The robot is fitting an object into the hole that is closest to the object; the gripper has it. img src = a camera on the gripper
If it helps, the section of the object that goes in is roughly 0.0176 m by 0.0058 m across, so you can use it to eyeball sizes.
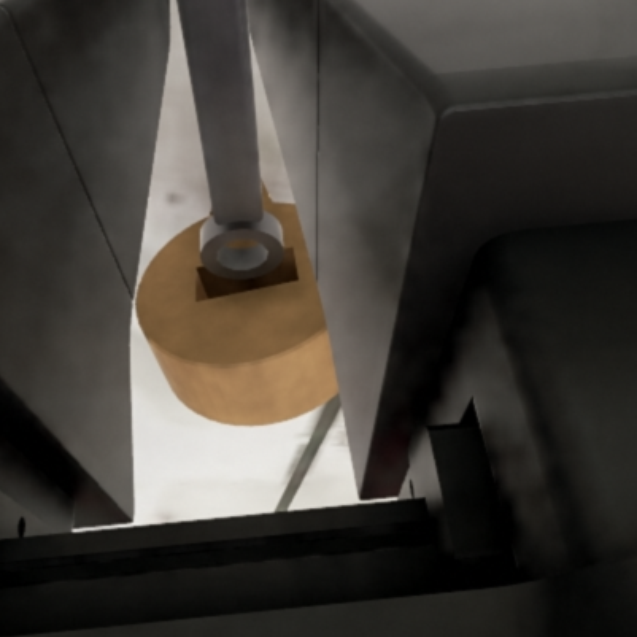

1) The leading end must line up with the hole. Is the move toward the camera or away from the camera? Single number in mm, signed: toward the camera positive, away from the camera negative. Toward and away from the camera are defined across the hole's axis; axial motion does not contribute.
-0.1
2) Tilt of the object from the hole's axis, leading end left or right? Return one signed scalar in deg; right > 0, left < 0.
-5
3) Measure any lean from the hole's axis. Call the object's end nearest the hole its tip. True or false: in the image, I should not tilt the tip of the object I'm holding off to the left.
True
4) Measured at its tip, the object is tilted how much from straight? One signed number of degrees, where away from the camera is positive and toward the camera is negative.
+13°
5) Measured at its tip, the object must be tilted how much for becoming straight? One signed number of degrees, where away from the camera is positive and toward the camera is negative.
-13°
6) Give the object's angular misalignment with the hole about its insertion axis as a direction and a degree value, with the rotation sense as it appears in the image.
clockwise 3 deg
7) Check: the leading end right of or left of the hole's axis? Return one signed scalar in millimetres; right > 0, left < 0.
0.2
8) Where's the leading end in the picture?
[244, 268]
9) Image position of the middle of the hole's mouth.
[245, 273]
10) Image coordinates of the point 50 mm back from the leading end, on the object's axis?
[219, 93]
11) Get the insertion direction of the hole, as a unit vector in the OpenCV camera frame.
[0.20, 0.74, 0.64]
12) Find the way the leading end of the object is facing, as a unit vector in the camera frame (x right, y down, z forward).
[0.04, 0.61, 0.79]
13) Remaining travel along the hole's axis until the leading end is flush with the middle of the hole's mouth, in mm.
1.7 mm
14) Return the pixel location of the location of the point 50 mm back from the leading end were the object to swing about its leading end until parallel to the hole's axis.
[179, 65]
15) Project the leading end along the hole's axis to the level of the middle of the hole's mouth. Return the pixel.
[246, 273]
